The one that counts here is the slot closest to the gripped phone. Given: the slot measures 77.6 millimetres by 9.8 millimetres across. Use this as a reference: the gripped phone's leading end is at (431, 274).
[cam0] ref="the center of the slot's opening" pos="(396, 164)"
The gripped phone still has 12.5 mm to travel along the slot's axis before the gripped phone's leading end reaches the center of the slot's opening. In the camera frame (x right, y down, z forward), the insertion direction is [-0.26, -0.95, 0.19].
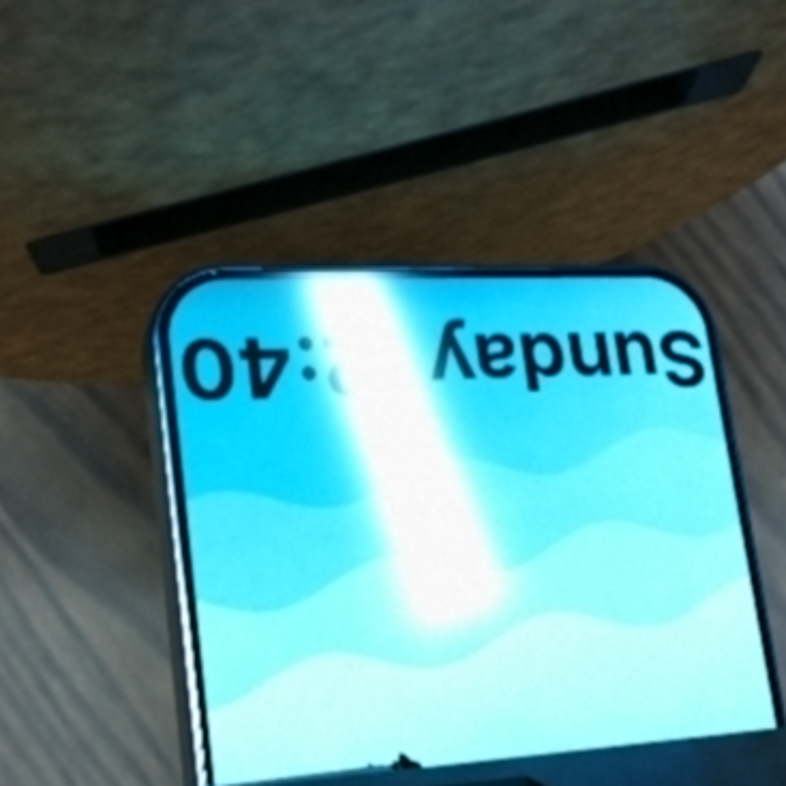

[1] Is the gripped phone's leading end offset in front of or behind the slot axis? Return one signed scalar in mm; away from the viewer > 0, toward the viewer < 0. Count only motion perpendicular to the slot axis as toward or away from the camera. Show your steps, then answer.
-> Leading end at (431, 274), slot at (396, 164)
Gap along the axis ≈ 12.5 mm
Pushed straight in, it lands at (404, 186)
Its miss has a component of 23.7 px away from the viewer
Scale that way ≈ 3.04 px/mm
Offset = 23.7 / 3.04 = 7.8 mm
So: 7.8
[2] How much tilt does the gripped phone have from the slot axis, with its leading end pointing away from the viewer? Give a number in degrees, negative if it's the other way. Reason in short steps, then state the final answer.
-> If it were straight, the gripped phone would be seen about 71° from end-on
It's seen about 69° from end-on
Its back end leans 71 - 69 = 2° toward the viewer, so its leading end points away from the viewer
So: 2
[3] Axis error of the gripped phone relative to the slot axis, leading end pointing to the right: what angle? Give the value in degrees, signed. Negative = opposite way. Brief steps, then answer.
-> Leading end at (431, 274)
50 mm back along its center line: (484, 659)
If it were straight, that would be at (544, 648)
The difference has a component of 60.5 px to the left
At about 8.22 px/mm, that's 60.5 / 8.22 = 7.4 mm
Its back end leans asin(7.4 / 50) = 9° that way, so its leading end points to the right
So: 9
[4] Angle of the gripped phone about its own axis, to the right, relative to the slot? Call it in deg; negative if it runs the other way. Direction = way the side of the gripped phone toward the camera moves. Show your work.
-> Across its leading end, its midline runs from (176, 275) to (662, 273)
Matched to the slot, that would run from (173, 304) to (688, 244)
So it's rolled about 17° to the right
So: 17
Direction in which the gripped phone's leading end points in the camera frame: [-0.12, -0.97, 0.21]
